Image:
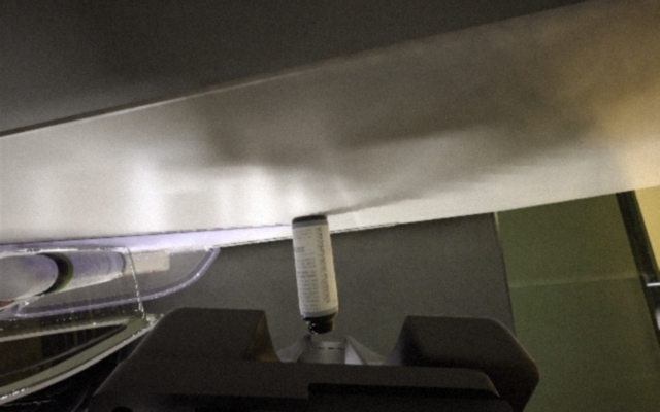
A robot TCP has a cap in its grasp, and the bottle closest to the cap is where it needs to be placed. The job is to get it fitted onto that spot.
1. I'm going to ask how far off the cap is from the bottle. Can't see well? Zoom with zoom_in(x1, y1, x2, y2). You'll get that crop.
zoom_in(260, 290, 370, 400)
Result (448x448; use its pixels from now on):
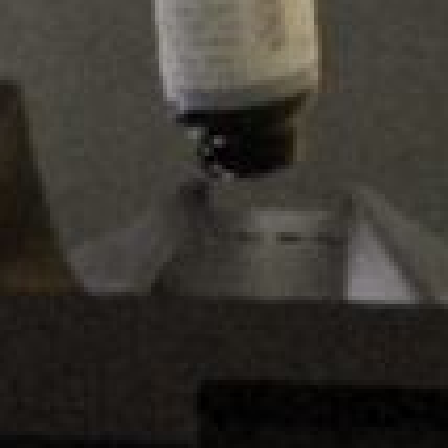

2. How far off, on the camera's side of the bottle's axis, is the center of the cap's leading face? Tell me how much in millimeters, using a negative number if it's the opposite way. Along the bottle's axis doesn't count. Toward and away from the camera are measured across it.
2

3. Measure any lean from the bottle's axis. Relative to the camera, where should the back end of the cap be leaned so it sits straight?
Away from the camera

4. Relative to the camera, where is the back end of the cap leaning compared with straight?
Toward the camera

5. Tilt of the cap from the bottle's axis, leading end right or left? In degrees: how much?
10° right

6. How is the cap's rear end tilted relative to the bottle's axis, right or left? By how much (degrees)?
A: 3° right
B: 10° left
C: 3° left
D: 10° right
B

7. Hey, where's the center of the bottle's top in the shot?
[251, 156]

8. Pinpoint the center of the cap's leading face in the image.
[277, 212]

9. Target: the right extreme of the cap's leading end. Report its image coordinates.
[348, 215]

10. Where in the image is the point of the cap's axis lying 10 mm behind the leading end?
[274, 292]

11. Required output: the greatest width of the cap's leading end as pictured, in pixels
141

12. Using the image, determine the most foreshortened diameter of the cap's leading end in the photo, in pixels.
4

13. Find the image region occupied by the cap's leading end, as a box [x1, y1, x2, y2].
[207, 208, 348, 215]

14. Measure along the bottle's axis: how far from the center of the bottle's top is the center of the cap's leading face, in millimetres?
8 mm

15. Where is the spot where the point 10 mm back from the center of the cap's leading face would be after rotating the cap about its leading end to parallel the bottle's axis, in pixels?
[285, 284]

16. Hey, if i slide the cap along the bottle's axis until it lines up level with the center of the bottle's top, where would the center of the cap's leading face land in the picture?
[271, 158]

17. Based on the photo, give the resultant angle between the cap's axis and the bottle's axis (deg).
25

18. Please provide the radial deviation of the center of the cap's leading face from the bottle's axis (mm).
4
